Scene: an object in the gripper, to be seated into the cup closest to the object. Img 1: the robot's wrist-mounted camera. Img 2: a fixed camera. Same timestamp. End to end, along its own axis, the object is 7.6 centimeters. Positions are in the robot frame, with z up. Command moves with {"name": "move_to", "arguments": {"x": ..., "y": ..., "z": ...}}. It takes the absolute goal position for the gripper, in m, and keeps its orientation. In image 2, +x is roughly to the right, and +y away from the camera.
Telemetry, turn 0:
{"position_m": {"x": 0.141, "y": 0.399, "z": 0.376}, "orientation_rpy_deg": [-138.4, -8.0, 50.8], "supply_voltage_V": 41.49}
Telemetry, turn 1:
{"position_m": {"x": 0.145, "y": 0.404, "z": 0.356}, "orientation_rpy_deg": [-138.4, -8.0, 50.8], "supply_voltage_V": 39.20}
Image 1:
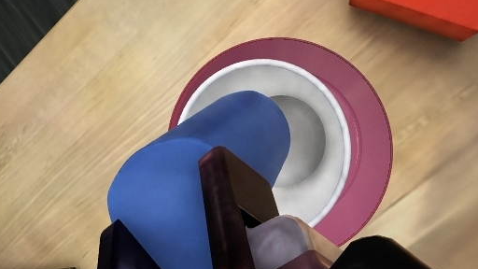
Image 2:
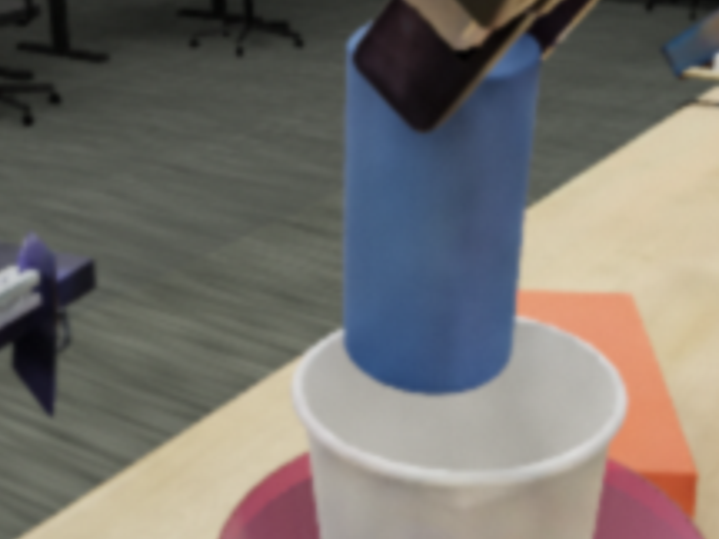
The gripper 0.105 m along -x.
{"name": "move_to", "arguments": {"x": 0.040, "y": 0.404, "z": 0.356}}
